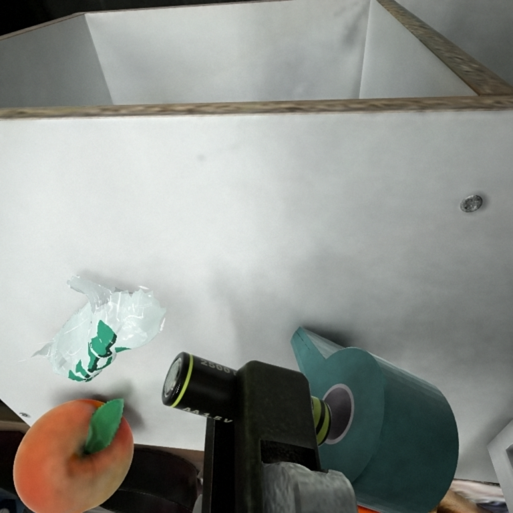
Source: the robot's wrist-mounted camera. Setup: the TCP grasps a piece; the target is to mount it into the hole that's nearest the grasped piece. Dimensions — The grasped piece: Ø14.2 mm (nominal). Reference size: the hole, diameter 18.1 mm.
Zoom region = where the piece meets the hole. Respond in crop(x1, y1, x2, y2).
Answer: crop(140, 203, 450, 513)
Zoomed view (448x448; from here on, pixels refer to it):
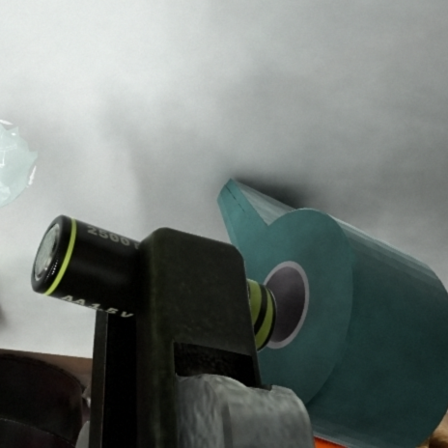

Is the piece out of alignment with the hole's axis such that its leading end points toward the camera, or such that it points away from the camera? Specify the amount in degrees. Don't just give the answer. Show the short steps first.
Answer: If it were straight, the piece would be seen about 56° from end-on
It's seen about 52° from end-on
Its rear end leans 56 - 52 = 4° toward the camera, so its leading end points away from the camera
So: Away, 4 degrees

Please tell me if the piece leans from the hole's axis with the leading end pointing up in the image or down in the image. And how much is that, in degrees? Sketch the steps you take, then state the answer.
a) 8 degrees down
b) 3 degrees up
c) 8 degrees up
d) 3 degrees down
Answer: Leading end at (261, 319)
50 mm back along its center line: (48, 251)
If it were straight, that would be at (50, 234)
The difference has a component of 15.6 px down in the image
At about 5.68 px/mm, that's 15.6 / 5.68 = 2.7 mm
Its rear end leans asin(2.7 / 50) = 3° that way, so its leading end points up in the image
So: b

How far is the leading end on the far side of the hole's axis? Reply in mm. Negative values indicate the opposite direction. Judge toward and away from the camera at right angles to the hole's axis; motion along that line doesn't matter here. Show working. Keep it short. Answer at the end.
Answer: Leading end at (261, 319), hole at (280, 303)
Gap along the axis ≈ 12.3 mm
Pushed straight in, it lands at (305, 337)
Its miss has a component of 33.4 px toward the camera
Scale that way ≈ 2.69 px/mm
Offset = 33.4 / 2.69 = 12.4 mm
So: -12.4
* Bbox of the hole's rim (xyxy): [258, 266, 305, 342]
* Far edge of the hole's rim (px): (261, 295)
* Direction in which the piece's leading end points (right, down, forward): [0.85, 0.41, 0.34]
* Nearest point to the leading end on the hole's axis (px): (240, 286)
